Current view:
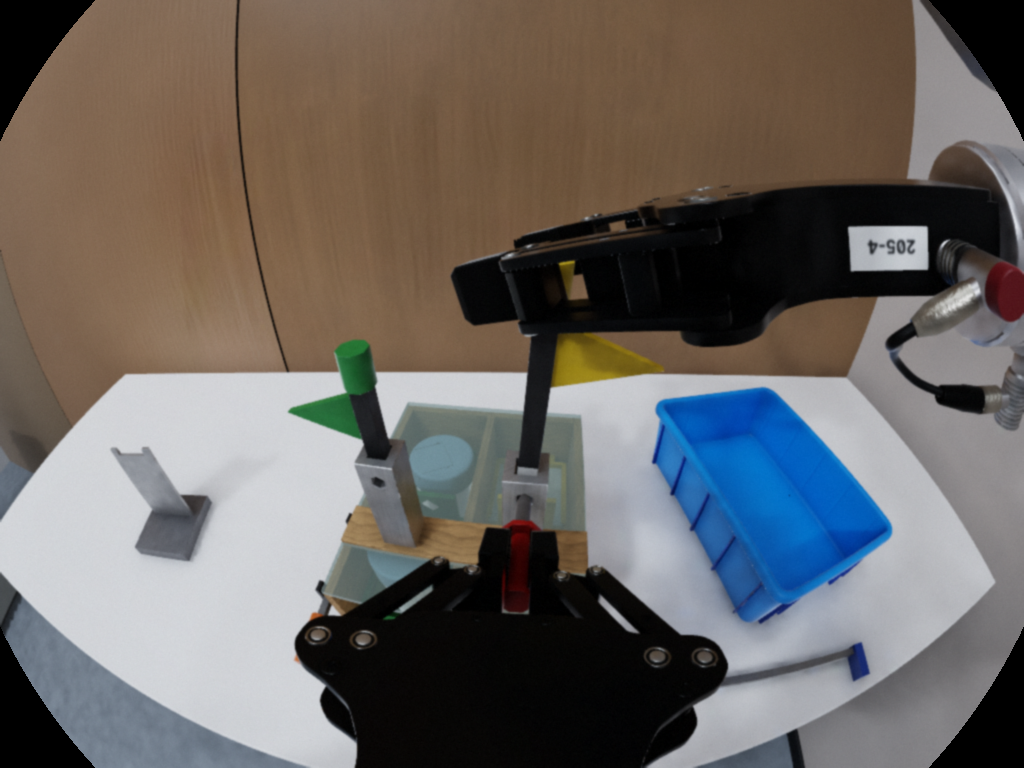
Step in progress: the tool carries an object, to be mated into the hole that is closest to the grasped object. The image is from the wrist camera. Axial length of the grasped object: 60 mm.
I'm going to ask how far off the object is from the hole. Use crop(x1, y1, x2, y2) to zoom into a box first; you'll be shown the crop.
crop(470, 460, 580, 570)
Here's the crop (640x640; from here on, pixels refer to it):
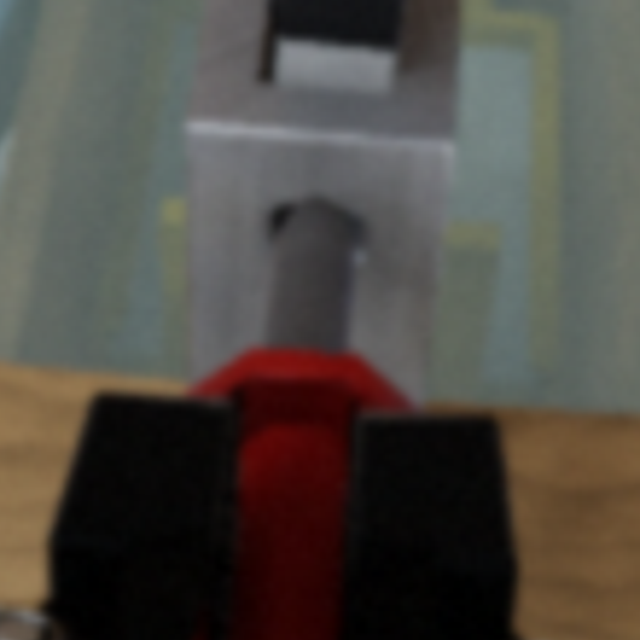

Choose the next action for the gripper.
Swing the object's rear end 16° away from the camera, pivoting on its leading end. Move the object 6.6 mm away from the camera. Then push it straight in.

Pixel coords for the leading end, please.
(316, 211)

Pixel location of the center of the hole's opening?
(314, 236)

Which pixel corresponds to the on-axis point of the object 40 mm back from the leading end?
(288, 579)

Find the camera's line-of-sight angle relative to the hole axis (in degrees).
51°

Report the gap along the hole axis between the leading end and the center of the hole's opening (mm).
2.8 mm

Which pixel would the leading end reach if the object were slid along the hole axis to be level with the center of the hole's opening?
(319, 182)

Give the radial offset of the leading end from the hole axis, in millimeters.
6.6 mm
